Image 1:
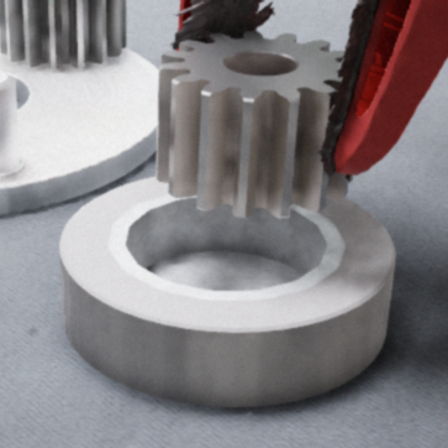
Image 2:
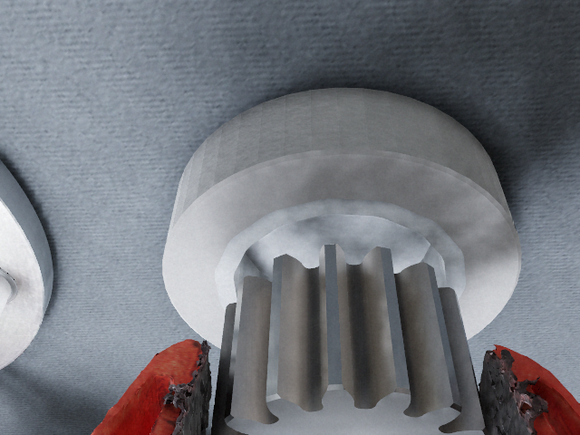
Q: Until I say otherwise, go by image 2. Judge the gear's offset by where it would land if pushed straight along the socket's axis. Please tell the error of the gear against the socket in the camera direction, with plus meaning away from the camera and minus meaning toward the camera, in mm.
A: -7.5 mm
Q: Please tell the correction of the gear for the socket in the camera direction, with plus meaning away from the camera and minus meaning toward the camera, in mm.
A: +7.5 mm
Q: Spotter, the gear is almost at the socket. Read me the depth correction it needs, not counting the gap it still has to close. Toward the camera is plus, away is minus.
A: -7.5 mm
